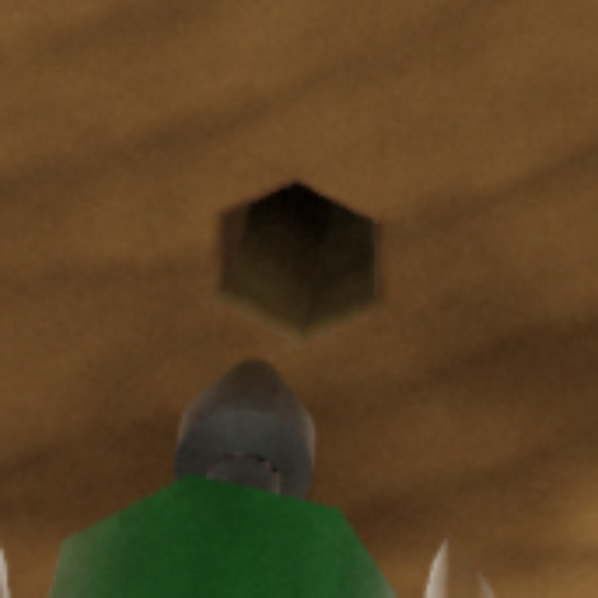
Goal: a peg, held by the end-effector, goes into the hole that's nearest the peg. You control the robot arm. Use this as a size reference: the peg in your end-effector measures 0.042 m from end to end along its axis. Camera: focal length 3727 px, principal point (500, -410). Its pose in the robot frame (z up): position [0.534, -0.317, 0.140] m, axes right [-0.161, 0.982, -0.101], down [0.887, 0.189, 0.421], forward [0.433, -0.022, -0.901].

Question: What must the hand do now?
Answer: Swing the peg's rear end 4 degrees to the left and 9 degrees further from the camera, pivoting on its leading end. Move the peg 2.9 mm further from the camera. Then guide it straight in.
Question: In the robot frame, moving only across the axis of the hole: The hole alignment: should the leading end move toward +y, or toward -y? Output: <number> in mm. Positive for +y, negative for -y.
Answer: 0.3
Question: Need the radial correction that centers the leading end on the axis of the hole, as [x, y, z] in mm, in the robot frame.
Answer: [2.9, 0.3, 0.0]
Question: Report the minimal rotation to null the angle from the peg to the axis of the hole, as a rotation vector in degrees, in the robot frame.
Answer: [5, 9, 0]
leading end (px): (254, 377)
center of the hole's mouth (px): (297, 261)
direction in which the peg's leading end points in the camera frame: [0.00, -0.30, 0.95]
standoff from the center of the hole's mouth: 11.0 mm
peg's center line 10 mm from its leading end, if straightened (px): (204, 567)
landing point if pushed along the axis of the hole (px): (301, 197)
